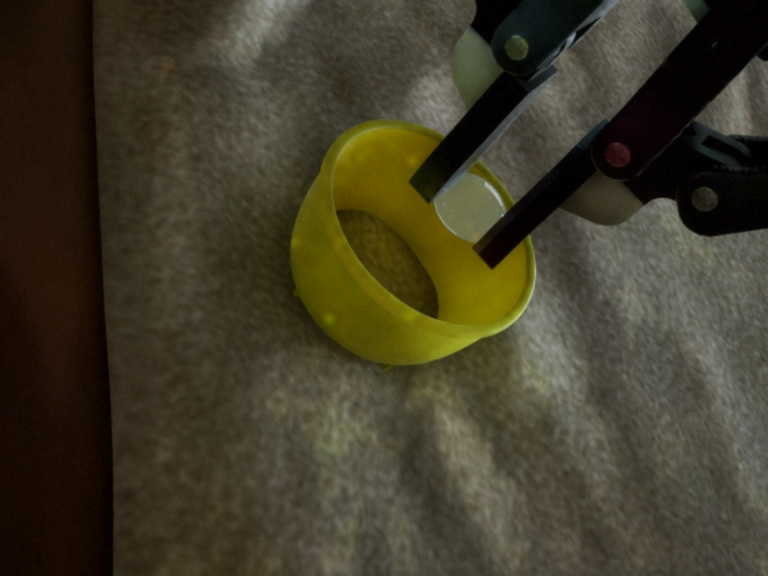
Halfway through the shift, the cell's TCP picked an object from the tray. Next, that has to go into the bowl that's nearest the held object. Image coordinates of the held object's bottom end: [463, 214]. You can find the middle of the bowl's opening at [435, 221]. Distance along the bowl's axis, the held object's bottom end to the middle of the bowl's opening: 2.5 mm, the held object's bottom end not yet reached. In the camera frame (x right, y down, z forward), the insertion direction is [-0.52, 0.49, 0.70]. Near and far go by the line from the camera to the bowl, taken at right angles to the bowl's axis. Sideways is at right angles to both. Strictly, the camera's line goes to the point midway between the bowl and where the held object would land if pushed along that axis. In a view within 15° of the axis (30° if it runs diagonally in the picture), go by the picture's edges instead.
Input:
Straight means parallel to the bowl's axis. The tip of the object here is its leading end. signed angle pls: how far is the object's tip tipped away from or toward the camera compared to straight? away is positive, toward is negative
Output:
+2°
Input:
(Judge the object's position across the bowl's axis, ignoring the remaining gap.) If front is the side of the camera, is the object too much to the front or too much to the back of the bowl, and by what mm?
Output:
Too much to the back, 6.2 mm.
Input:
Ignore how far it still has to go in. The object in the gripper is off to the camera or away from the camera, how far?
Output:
Away from the camera, 6.2 mm.
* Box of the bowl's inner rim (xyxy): [333, 126, 528, 323]
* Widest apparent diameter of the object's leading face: 77 px
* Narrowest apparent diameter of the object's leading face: 50 px
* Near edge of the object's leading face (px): [444, 232]
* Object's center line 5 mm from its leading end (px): [474, 202]
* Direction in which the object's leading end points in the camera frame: [-0.48, 0.50, 0.72]
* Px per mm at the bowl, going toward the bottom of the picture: 4.3
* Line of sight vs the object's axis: 49 degrees
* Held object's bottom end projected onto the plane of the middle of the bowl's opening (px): [457, 219]
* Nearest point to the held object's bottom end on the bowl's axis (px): [440, 215]
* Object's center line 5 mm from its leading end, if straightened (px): [475, 202]
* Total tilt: 3 degrees
